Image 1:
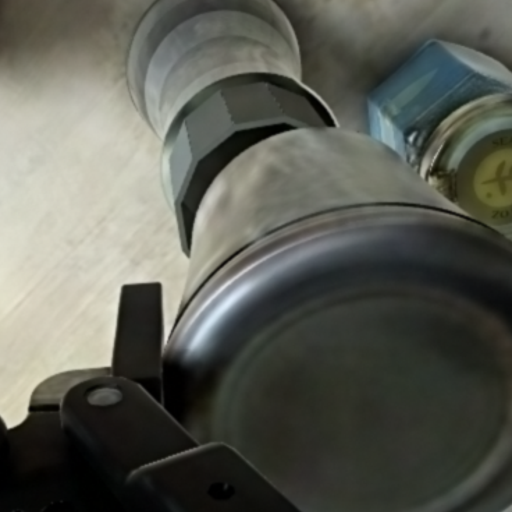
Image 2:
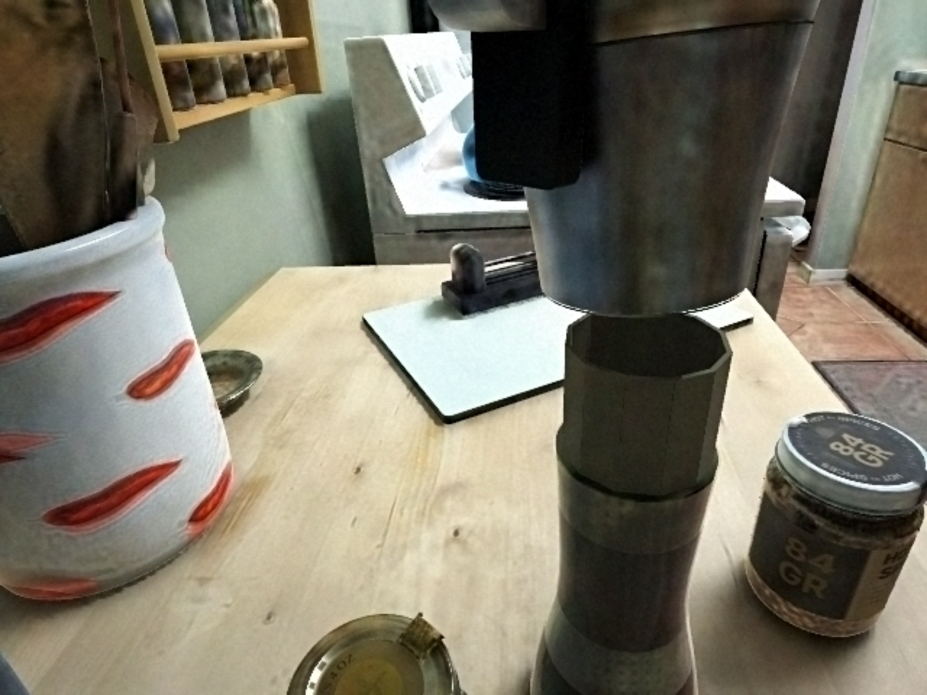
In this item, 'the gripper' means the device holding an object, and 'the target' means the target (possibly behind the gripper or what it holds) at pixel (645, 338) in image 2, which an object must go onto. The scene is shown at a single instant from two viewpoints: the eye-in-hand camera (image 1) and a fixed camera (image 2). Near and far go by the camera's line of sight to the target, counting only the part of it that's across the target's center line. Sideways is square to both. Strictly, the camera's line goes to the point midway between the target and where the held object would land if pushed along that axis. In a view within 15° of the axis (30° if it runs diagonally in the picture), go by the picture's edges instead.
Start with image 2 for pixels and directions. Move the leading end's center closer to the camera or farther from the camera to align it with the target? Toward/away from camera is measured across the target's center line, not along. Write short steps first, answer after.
Image 2: leading end at (639, 281), target at (645, 338)
Image 1: leading end at (309, 238), target at (270, 212)
Let g be the gap along the axis, d the offset away from image 2's camera, and s the offset to the right in image 2
s ≈ -2.8 mm
In image 2 it looks 13.9 mm out along the axis: 0.89 g + 0.46 d = 13.9
In image 1 it looks 5.4 mm across the axis (right is positive): -0.98 d - 0.18 s = 5.4
Solving: g = 18.2 mm, d = -5.0 mm
Answer: Farther
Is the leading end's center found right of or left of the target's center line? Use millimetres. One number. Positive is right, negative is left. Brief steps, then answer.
Leading end at (639, 281), target at (645, 338)
Gap along the axis ≈ 18.2 mm
Pushed straight on, it lands at (633, 346)
Its miss has a component of 10.9 px left
Scale that way ≈ 3.95 px/mm
Offset = 10.9 / 3.95 = 2.8 mm
Answer: -2.8
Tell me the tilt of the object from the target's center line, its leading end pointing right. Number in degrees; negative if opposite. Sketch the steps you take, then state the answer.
Leading end at (639, 281)
50 mm back along its center line: (642, 56)
If it were straight, that would be at (659, 55)
The difference has a component of 17.4 px left
At about 5.02 px/mm, that's 17.4 / 5.02 = 3.5 mm
Its rear end leans asin(3.5 / 50) = 4° that way, so its leading end points right
Answer: 4
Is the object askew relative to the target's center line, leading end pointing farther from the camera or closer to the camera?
Closer
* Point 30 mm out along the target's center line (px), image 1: (290, 263)
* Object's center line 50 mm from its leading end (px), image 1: (356, 377)
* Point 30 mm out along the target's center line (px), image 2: (656, 229)
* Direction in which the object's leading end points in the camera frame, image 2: [0.11, 0.91, 0.40]
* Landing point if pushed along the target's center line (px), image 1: (295, 209)
